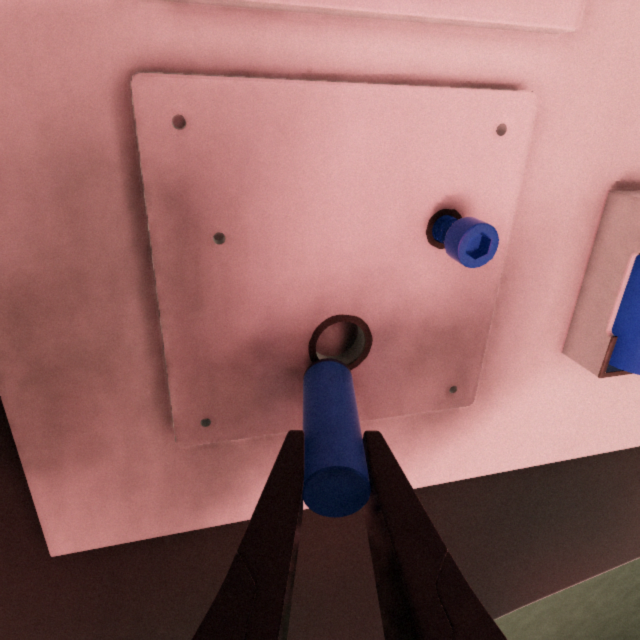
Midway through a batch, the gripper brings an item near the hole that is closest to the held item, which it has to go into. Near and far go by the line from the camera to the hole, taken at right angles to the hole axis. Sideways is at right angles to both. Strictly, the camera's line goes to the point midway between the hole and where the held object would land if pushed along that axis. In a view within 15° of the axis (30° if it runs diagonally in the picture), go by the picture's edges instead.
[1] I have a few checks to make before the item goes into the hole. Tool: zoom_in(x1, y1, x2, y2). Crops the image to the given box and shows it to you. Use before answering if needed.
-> zoom_in(170, 290, 450, 570)
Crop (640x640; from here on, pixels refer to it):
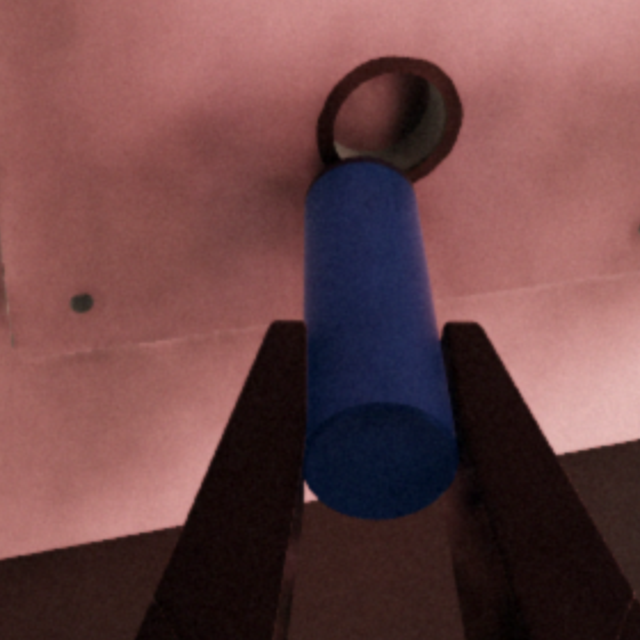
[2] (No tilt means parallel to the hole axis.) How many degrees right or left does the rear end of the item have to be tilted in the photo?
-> 12° right.
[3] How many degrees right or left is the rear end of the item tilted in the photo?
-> 12° left.
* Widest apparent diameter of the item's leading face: 112 px
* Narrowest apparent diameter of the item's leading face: 94 px
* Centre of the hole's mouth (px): (391, 126)
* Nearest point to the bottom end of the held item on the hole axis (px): (398, 138)
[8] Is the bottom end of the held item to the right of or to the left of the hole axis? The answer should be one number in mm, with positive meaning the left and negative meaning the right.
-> 9.2
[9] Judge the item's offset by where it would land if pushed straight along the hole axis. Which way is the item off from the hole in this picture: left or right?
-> left
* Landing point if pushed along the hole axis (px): (353, 189)
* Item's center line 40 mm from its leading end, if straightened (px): (459, 394)
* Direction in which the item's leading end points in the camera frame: [-0.02, -0.42, 0.91]
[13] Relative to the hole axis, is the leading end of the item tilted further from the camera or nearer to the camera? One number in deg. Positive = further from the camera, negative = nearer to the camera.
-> 7
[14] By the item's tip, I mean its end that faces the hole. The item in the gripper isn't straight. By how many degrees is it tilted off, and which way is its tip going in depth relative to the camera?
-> 7°, tip away from the camera
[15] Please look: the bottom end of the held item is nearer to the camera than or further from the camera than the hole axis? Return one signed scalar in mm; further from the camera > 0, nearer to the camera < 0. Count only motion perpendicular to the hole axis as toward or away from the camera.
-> 6.3
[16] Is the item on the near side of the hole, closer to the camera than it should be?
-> No
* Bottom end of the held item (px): (360, 202)
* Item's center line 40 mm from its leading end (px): (374, 399)
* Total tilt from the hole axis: 14°
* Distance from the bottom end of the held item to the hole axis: 11.2 mm
